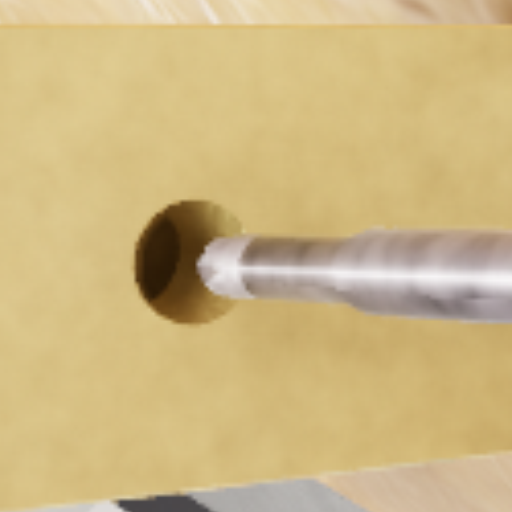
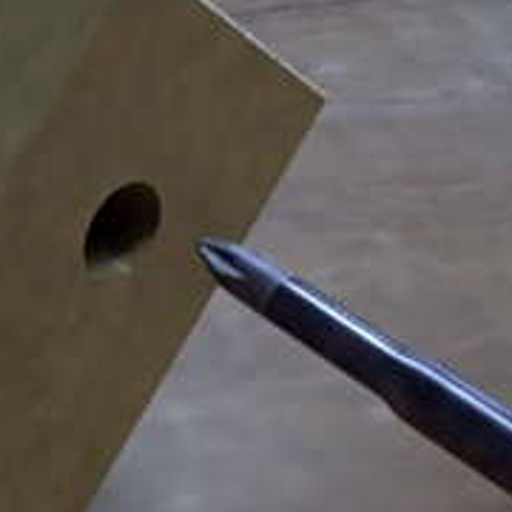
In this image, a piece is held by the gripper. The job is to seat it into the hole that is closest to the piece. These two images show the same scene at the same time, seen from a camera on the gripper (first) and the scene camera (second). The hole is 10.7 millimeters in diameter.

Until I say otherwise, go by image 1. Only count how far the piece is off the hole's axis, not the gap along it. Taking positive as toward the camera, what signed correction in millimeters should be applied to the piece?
-3 mm
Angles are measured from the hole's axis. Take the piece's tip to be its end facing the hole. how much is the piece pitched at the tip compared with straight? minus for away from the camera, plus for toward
+3°
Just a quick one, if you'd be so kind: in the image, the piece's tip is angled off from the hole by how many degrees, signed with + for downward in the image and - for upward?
+3°
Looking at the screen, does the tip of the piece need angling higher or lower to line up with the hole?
Higher
